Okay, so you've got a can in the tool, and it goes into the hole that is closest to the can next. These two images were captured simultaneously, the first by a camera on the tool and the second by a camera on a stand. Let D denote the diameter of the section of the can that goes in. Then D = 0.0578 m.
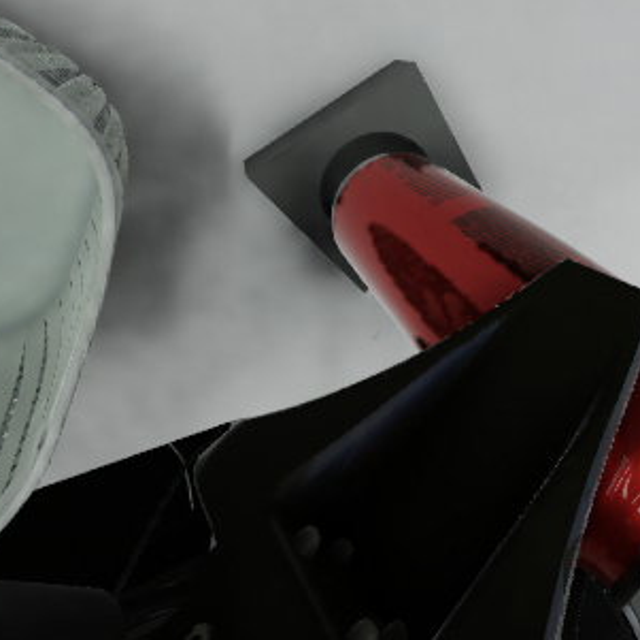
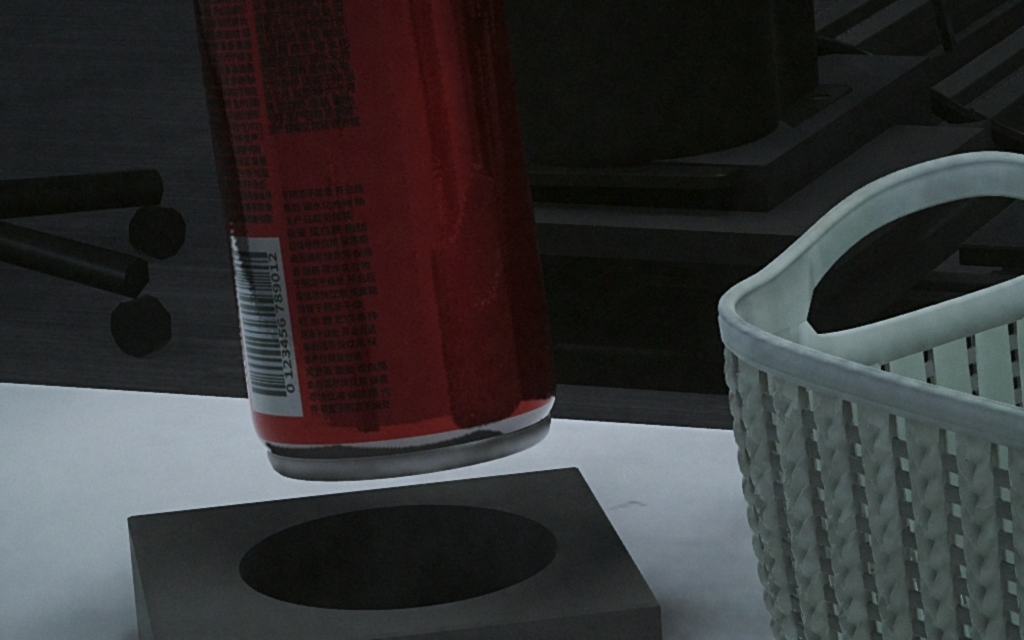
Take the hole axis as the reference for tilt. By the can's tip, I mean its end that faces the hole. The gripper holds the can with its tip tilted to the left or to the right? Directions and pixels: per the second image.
The tip is tilted to the right.
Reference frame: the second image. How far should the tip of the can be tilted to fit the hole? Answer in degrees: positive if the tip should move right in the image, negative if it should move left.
-3.1°
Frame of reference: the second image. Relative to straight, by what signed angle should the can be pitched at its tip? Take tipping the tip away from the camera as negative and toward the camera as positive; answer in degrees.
-7.5°
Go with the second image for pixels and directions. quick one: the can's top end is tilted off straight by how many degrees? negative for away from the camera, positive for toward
-7.5°
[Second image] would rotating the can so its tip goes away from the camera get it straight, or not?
yes
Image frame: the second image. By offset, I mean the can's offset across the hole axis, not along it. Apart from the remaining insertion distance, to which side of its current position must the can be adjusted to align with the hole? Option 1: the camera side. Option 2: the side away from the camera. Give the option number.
2
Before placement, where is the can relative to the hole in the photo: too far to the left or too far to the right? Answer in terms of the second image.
It's too far to the right.
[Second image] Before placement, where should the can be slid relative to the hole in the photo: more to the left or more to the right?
It should be slid more to the left.
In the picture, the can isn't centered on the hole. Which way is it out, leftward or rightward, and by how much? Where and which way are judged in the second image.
Rightward, 3.9 mm
